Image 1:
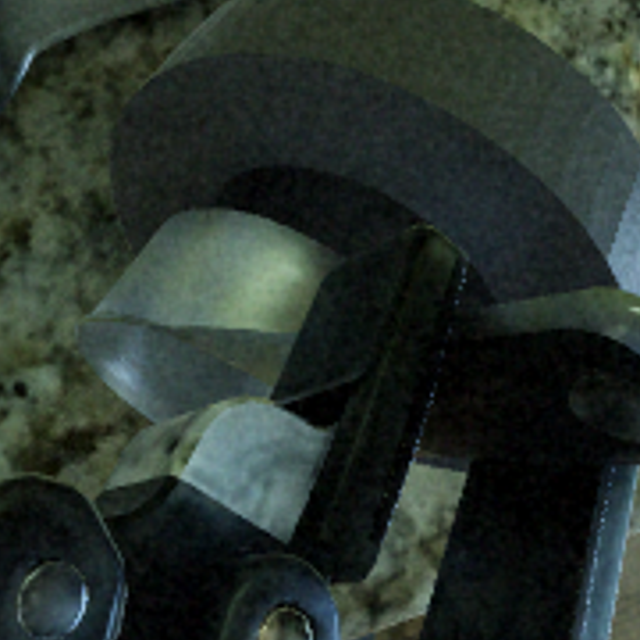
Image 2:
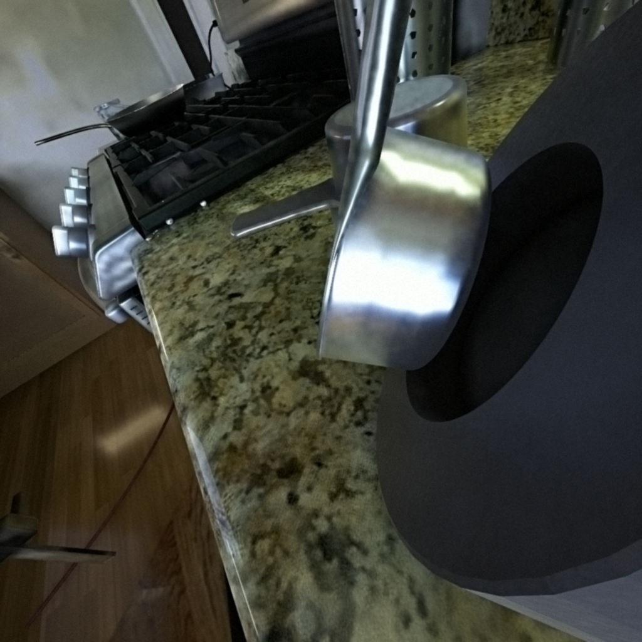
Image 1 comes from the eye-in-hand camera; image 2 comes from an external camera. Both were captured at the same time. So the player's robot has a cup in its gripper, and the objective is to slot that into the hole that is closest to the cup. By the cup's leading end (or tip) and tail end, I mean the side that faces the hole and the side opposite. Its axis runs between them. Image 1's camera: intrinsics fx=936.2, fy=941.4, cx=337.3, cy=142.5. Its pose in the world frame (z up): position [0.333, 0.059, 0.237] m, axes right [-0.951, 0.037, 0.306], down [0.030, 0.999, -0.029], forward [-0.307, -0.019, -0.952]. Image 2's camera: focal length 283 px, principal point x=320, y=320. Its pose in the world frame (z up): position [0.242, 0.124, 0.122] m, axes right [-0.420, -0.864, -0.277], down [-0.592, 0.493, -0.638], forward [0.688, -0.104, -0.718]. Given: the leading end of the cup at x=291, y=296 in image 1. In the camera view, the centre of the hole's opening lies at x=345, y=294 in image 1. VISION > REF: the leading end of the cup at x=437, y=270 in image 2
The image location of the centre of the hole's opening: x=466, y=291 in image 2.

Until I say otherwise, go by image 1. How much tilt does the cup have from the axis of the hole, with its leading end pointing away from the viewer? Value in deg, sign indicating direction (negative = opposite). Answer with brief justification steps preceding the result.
If it were straight, the cup would be seen about 58° from end-on
It's seen about 67° from end-on
Its tail end leans 67 - 58 = 9° away from the viewer, so its leading end points toward the viewer
=> -9
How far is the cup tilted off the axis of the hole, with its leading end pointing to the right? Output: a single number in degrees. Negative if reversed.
-4
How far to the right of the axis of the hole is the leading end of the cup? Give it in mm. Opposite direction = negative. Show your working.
Leading end at x=291, y=296, hole at x=345, y=294
Gap along the axis ≈ 6.3 mm
Pushed straight in, it lands at x=307, y=272
Its miss has a component of 44.5 px to the left
Scale that way ≈ 5.29 px/mm
Offset = 44.5 / 5.29 = 8.4 mm
=> -8.4
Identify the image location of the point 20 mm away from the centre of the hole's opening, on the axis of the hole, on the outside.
x=296, y=377
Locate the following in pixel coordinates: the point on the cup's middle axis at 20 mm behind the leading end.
x=240, y=390
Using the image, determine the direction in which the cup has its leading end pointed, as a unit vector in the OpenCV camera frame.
[0.42, -0.73, 0.53]
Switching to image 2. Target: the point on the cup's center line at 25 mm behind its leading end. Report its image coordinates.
x=344, y=251
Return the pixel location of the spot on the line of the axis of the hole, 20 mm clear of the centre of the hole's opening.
x=387, y=260
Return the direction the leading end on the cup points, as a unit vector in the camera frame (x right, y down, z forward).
[0.97, 0.22, -0.07]
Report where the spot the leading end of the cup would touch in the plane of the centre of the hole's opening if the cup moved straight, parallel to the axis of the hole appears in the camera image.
x=459, y=279
